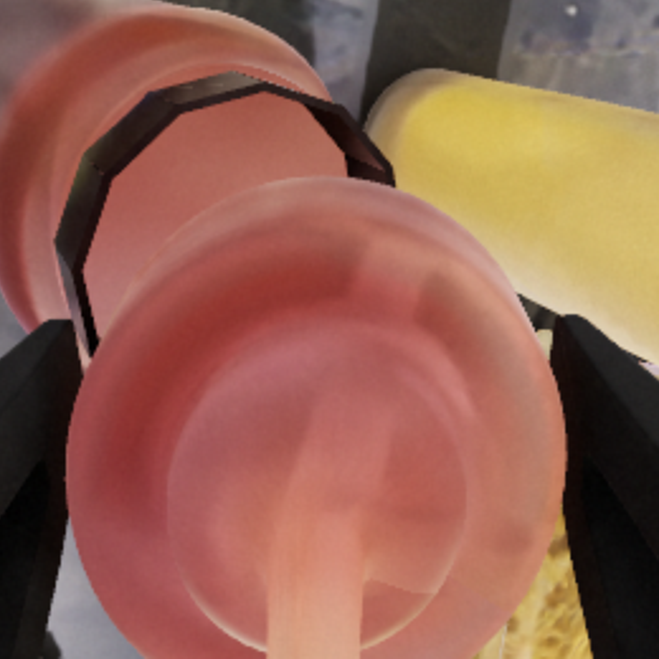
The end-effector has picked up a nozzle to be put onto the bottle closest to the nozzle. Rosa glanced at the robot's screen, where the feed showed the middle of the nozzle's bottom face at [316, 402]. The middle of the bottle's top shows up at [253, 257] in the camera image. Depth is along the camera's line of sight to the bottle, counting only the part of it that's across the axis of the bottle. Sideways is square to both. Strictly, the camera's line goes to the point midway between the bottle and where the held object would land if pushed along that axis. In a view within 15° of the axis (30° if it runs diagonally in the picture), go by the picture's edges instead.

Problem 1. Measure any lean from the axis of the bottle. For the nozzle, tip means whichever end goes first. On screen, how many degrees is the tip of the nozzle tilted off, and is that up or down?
18°, up
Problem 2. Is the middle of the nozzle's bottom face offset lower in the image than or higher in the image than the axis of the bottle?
lower
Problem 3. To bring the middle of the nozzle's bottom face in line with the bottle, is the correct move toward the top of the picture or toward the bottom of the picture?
up
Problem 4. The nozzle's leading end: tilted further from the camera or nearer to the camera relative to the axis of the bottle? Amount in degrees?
further, 19°
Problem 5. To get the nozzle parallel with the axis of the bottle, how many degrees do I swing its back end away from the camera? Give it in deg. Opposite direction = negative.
19
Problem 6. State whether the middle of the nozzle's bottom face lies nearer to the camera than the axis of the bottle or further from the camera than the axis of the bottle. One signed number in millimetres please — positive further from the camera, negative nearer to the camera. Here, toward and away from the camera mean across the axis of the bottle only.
8
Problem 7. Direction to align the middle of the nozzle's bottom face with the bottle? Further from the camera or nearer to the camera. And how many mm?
nearer, 8 mm
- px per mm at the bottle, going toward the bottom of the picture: 7.2
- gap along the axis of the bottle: 21 mm
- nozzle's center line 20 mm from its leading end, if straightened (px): [401, 491]
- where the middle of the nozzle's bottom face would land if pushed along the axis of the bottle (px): [251, 334]
